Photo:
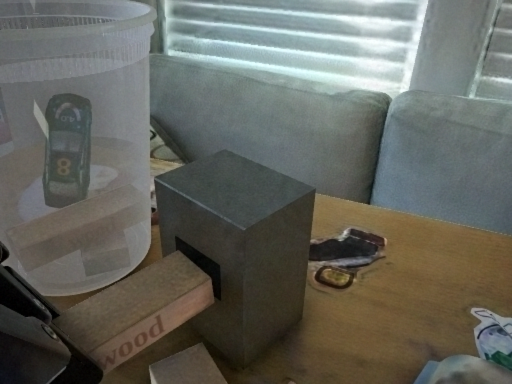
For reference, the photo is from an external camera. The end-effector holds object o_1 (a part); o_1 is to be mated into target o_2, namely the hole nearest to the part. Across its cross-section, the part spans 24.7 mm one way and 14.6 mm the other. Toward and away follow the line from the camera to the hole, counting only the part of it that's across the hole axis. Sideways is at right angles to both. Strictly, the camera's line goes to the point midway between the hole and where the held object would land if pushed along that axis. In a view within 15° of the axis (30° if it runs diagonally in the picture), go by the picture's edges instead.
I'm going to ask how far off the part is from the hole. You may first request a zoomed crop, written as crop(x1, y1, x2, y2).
crop(0, 114, 270, 384)
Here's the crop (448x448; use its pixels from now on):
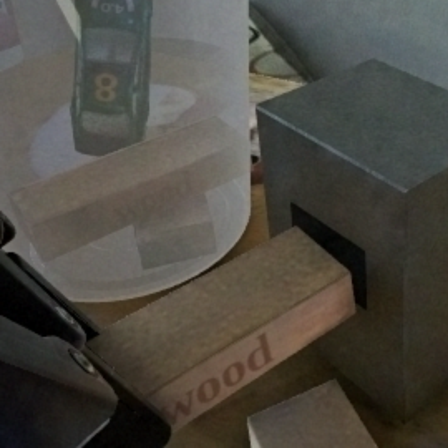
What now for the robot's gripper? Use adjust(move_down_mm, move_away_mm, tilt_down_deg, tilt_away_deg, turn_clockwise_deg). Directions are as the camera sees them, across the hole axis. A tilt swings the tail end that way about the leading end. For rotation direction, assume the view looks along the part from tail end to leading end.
adjust(-2.7, 4.3, 1, -7, 1)
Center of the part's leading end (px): (325, 267)
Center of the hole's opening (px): (327, 254)
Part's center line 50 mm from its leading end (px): (139, 378)
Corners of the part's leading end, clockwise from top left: (296, 224), (351, 271), (357, 313), (303, 264)
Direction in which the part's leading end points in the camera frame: [0.75, -0.38, 0.54]
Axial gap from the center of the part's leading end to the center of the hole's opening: 4.7 mm
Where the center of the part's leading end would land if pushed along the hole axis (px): (339, 259)
